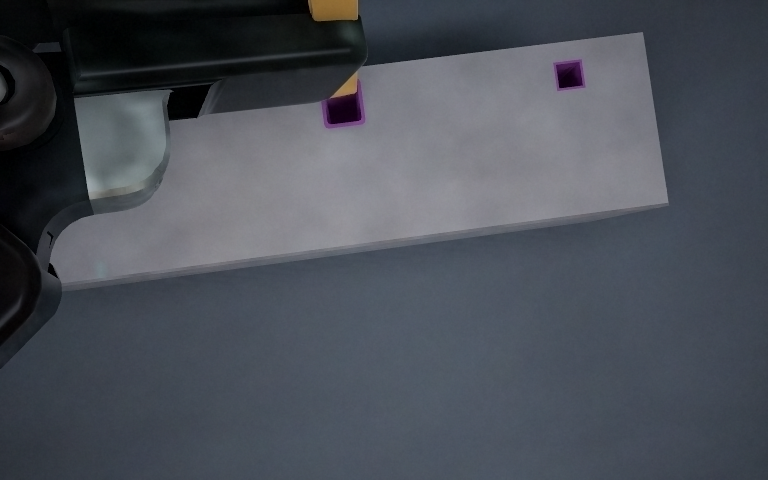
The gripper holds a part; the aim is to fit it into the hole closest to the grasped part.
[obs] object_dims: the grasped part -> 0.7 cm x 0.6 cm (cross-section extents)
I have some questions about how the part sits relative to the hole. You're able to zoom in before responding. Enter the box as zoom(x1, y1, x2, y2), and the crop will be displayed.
zoom(300, 40, 420, 160)
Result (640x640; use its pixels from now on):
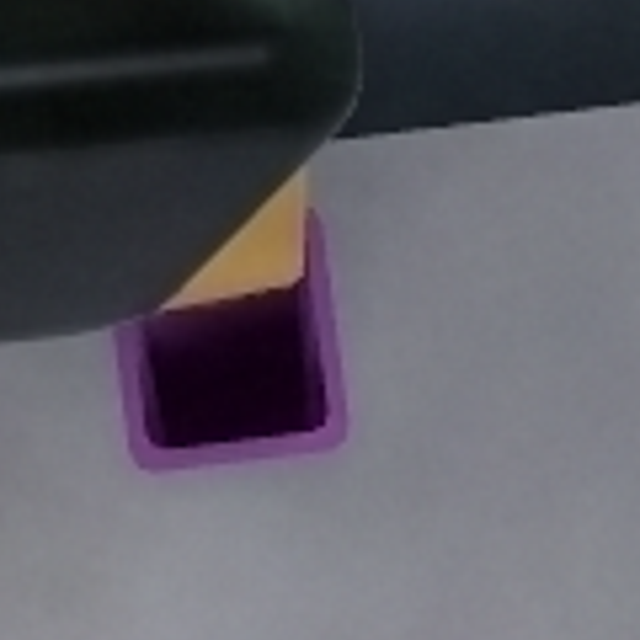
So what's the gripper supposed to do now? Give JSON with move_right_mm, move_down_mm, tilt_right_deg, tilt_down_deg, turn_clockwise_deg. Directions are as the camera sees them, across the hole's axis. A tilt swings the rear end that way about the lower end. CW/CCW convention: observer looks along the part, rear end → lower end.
{"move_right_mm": 0.3, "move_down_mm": 0.0, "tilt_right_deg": -1, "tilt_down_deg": 0, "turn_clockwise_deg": 5}
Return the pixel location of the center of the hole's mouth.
[226, 338]
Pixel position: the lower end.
[203, 201]
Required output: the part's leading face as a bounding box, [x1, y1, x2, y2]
[98, 88, 307, 314]
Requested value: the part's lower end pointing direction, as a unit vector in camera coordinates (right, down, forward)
[-0.04, 0.04, 1.00]
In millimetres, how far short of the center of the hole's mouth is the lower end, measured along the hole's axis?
Unclear from nearly end-on: about 13 to 29 mm. A look from the side would settle it.
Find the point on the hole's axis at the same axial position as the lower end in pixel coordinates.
[210, 202]
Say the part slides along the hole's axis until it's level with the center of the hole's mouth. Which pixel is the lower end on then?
[219, 337]
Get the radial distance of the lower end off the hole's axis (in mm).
0.3 mm
